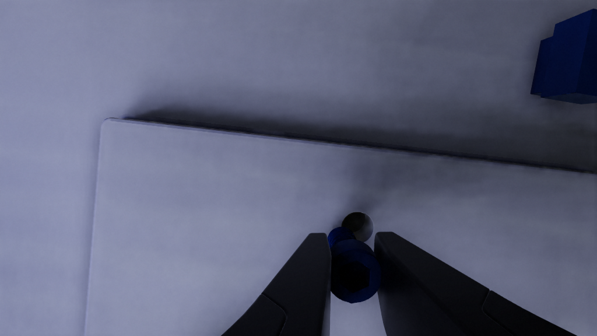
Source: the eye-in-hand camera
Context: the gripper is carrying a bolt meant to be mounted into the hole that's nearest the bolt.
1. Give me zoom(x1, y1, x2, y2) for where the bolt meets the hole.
zoom(270, 190, 370, 290)
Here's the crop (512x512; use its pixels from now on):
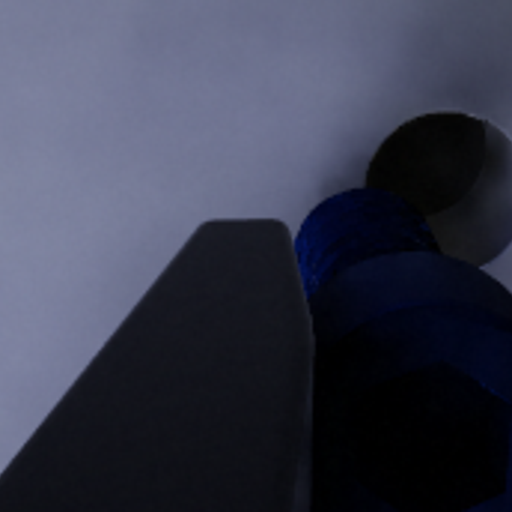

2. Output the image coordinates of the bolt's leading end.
(362, 256)

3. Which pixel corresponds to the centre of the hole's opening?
(447, 193)

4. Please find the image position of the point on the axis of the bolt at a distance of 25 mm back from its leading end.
(422, 415)

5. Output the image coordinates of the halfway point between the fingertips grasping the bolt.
(379, 323)

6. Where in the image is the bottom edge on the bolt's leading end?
(361, 327)

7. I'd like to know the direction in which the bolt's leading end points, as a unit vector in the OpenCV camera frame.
[-0.01, -0.12, 0.99]

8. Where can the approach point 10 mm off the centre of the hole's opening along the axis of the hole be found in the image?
(475, 235)

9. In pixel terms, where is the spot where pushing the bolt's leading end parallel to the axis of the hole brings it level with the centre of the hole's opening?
(361, 253)

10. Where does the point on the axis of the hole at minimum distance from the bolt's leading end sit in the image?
(448, 195)

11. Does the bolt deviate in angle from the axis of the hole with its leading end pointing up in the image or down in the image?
Up

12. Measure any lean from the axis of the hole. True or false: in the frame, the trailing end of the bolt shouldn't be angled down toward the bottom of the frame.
True

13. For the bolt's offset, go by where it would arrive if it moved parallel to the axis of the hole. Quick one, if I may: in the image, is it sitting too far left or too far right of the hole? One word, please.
left

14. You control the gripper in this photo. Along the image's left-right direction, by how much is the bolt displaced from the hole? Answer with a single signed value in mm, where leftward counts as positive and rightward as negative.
+4.8 mm

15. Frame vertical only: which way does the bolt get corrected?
Toward the top

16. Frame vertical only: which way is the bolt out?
Toward the bottom

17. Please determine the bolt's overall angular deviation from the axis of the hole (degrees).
2.6 deg
